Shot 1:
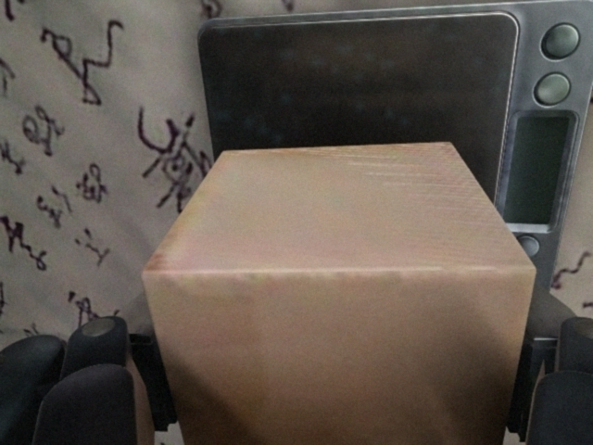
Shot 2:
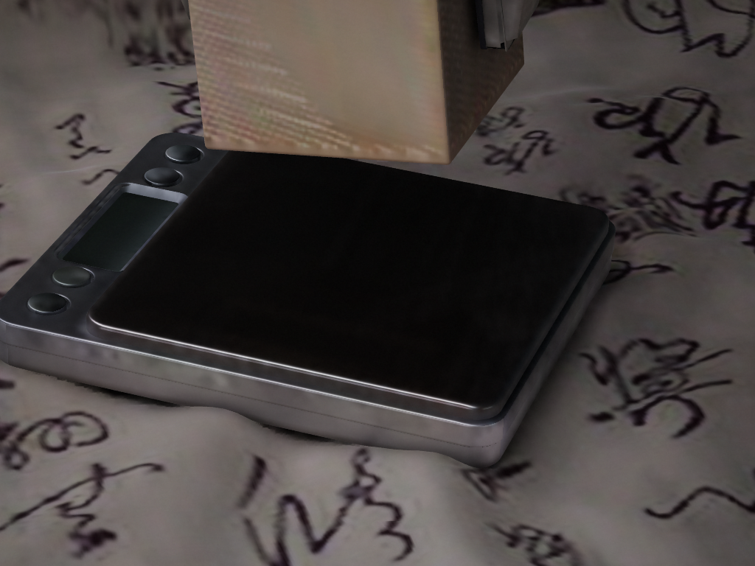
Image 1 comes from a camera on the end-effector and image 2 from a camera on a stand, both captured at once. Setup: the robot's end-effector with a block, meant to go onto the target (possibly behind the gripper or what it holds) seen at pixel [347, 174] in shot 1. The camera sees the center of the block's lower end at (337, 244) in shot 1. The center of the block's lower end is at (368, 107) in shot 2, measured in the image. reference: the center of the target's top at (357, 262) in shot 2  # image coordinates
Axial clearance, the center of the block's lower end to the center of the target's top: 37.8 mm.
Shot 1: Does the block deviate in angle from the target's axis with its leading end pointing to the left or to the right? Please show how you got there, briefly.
Leading end at (337, 244)
50 mm back along its center line: (335, 372)
If it were straight, that would be at (299, 366)
The difference has a component of 36.0 px to the right
At about 5.16 px/mm, that's 36.0 / 5.16 = 7.0 mm
Its tail end leans asin(7.0 / 50) = 8° that way, so its leading end points to the left
So: Left
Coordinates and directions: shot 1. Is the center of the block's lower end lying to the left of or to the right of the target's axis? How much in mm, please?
Right, 3.8 mm
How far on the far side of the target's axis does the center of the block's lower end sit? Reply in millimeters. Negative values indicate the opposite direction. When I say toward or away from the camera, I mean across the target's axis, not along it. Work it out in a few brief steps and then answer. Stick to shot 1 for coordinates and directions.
Shot 1: leading end at (337, 244), target at (347, 174)
Shot 2: leading end at (368, 107), target at (357, 262)
Let g be the gap along the axis, d the offset away from shot 1's camera, and s the offset to the right in shot 1
s ≈ 3.8 mm
In shot 1 it looks 19.9 mm out along the axis: 0.37 g + 0.93 d - 0.03 s = 19.9
In shot 2 it looks 36.5 mm out along the axis: 0.87 g + 0.4 d + 0.29 s = 36.5
Solving: g = 37.7 mm, d = 6.5 mm
So: 6.5
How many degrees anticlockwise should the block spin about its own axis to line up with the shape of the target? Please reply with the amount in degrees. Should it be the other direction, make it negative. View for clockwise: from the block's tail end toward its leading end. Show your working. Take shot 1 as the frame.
Across its leading end, its midline runs from (235, 246) to (443, 242)
Matched to the target, that would run from (235, 245) to (443, 242)
So it's rolled about 0°
So: 0
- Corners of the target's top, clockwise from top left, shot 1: (193, 26), (523, 8), (483, 303), (230, 284)
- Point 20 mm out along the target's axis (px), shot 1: (339, 196)
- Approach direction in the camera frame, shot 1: [0.22, -0.44, 0.87]
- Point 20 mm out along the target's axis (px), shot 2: (361, 188)
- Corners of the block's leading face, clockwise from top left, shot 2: (293, 52), (525, 65), (450, 166), (204, 150)
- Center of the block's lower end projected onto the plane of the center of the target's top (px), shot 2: (361, 247)
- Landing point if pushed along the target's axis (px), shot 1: (352, 193)
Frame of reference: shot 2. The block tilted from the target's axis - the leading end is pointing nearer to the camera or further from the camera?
Nearer
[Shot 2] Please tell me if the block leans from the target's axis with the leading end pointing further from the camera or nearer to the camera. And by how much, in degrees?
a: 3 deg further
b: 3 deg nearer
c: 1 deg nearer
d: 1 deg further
b
